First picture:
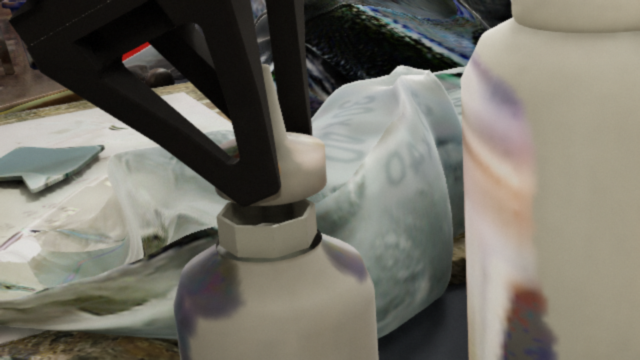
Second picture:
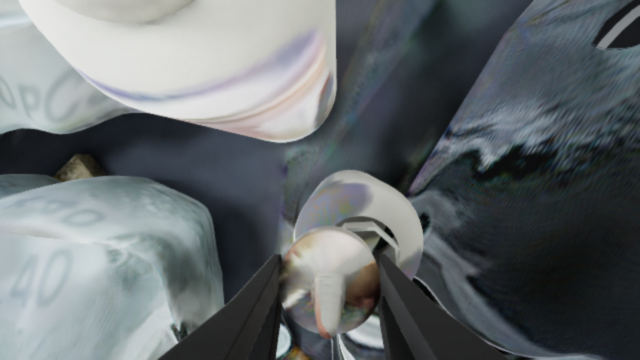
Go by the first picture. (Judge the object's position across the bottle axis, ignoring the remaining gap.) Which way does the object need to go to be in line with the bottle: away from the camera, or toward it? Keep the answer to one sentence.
It needs to go toward the camera.
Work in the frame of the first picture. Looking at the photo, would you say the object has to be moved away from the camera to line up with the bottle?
No
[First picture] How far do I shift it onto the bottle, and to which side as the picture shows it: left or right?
2.5 mm to the left
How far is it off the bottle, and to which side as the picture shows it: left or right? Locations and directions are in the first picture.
2.5 mm to the right
